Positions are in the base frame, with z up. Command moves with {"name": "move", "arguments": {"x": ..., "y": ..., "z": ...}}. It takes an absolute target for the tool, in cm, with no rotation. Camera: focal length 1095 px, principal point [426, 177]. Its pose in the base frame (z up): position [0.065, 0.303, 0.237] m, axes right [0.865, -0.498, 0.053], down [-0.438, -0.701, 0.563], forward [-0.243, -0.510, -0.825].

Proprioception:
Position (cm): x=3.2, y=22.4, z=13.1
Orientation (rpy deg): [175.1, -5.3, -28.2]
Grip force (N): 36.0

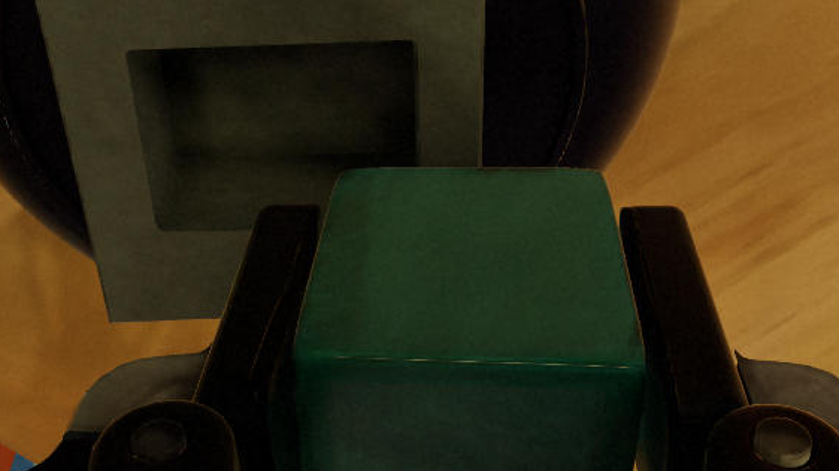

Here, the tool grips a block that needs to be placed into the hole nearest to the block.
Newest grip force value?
36.0 N
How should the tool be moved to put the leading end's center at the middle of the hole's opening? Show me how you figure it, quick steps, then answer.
Now at x=3.2, y=22.4, z=13.1
Move by x=-2.1, y=1.4, z=-2.3
x: 3.2 - 2.1 = 1.1
y: 22.4 + 1.4 = 23.8
z: 13.1 - 2.3 = 10.8
Answer: {"name": "move", "arguments": {"x": 1.1, "y": 23.8, "z": 10.8}}
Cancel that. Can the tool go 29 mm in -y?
{"name": "move", "arguments": {"x": 3.2, "y": 19.5, "z": 13.1}}
